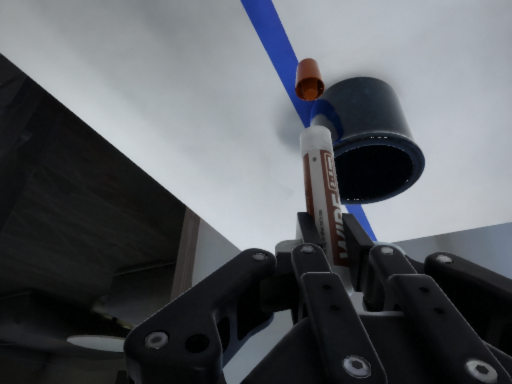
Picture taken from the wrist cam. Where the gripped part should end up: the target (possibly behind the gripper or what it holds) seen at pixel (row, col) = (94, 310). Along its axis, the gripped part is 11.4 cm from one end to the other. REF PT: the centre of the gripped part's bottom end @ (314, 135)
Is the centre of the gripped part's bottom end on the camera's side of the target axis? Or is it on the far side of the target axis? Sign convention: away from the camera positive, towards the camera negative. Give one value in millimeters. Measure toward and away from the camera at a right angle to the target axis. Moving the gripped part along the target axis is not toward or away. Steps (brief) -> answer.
Leading end at (314, 135), target at (310, 94)
Gap along the axis ≈ 31.0 mm
Pushed straight on, it lands at (311, 100)
Its miss has a component of 6.0 px away from the camera
Scale that way ≈ 1.26 px/mm
Offset = 6.0 / 1.26 = 4.8 mm
So: 4.8
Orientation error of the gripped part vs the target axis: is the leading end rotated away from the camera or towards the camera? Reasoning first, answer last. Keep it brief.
If it were straight, the gripped part would be seen about 45° from end-on
It's seen about 50° from end-on
Its rear end leans 50 - 45 = 5° away from the camera, so its leading end points towards the camera
So: towards
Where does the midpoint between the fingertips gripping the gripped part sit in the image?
(323, 231)
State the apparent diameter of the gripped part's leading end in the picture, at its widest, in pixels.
31
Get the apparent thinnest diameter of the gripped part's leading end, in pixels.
20
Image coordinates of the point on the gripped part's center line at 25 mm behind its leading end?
(319, 170)
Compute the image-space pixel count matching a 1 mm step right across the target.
1.6
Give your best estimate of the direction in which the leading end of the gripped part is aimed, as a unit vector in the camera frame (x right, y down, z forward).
[0.00, -0.86, 0.51]
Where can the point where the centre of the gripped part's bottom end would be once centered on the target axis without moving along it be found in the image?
(313, 129)
